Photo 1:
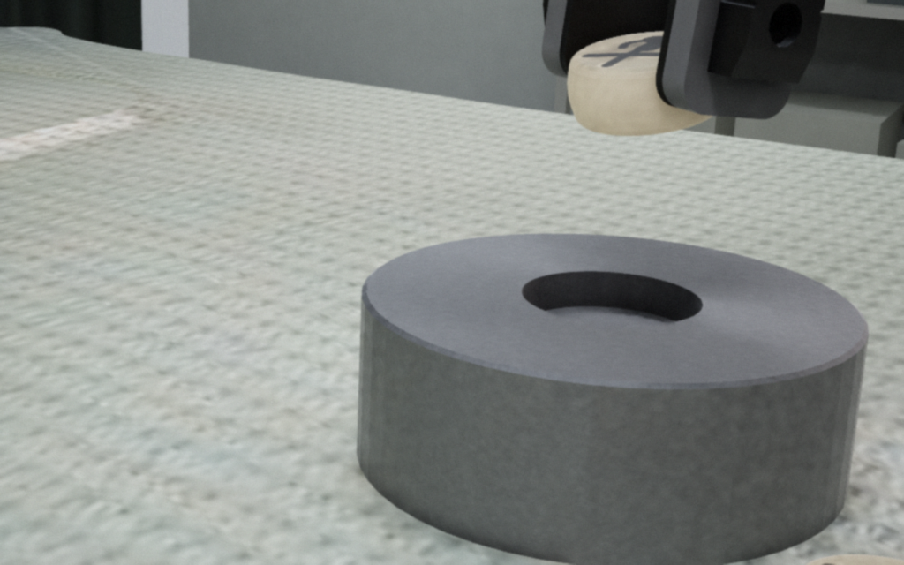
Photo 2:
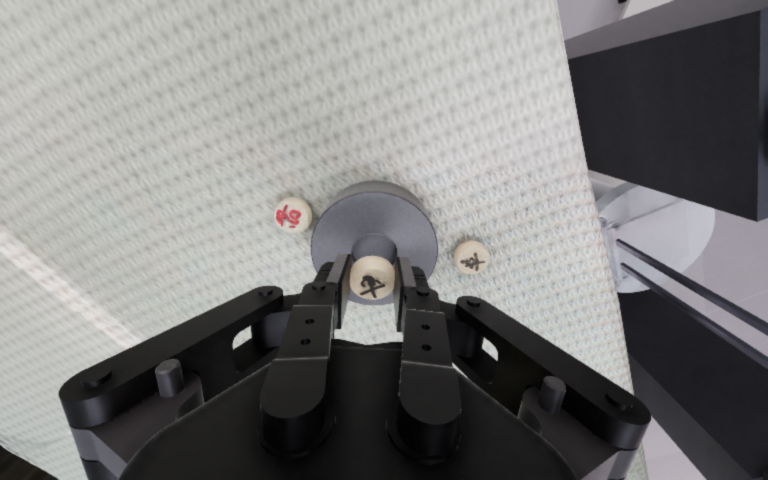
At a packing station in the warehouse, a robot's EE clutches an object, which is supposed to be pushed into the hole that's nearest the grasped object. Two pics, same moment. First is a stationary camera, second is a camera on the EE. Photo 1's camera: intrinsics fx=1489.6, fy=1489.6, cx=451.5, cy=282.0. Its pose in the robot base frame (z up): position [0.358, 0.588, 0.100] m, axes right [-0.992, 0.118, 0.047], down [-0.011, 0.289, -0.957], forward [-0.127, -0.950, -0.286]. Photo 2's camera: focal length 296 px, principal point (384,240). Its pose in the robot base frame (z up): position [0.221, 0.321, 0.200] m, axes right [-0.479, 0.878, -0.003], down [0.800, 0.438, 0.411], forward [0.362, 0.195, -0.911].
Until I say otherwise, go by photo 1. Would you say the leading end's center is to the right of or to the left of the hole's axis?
right
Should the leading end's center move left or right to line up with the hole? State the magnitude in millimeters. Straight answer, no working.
3.5 mm left
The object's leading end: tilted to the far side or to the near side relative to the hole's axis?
far side
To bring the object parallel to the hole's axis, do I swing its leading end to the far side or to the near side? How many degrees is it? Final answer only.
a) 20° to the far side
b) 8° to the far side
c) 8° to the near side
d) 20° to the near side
c
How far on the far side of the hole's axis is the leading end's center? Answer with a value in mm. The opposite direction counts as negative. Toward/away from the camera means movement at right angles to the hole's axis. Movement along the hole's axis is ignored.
+2.9
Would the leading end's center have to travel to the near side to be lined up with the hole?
yes
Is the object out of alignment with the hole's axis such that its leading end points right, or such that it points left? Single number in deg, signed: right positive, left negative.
+10
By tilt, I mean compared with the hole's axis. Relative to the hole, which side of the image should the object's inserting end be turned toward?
Left
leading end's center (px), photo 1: (648,114)
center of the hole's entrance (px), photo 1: (611,296)
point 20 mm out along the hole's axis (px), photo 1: (621,178)
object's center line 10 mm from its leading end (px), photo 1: (643,54)
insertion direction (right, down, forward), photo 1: [-0.05, 0.96, 0.29]
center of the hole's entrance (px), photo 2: (374,253)
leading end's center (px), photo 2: (372,271)
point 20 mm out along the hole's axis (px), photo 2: (373,269)
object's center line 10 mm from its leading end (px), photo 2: (372,284)
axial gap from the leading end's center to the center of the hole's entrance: 30.3 mm
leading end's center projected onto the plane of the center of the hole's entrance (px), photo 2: (374,247)
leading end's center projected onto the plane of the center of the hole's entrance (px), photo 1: (633,293)
